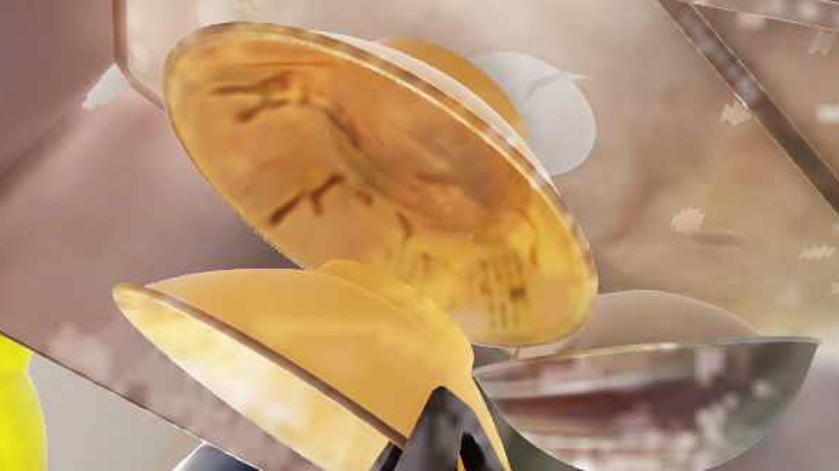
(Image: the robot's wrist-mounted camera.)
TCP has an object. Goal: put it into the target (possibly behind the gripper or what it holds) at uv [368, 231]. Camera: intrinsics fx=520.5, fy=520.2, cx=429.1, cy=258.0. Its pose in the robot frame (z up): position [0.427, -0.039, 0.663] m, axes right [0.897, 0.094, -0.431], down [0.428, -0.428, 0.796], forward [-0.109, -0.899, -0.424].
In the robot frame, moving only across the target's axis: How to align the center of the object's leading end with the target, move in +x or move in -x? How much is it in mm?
-x, 28.8 mm
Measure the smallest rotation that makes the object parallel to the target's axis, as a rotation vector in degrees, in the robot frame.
[4, 4, 0]
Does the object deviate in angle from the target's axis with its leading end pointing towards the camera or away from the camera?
away
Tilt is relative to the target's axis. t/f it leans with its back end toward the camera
true
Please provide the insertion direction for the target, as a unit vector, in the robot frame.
[0.00, 0.00, -1.00]
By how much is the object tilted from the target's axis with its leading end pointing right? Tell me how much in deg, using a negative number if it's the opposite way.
4.9
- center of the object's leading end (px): [394, 319]
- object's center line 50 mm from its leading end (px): [326, 422]
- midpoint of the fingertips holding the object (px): [444, 405]
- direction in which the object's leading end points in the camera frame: [0.49, -0.73, 0.48]
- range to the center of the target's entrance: 23.7 cm
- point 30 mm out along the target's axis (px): [335, 286]
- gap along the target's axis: 30.6 mm
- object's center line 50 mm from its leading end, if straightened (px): [334, 428]
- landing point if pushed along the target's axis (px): [425, 262]
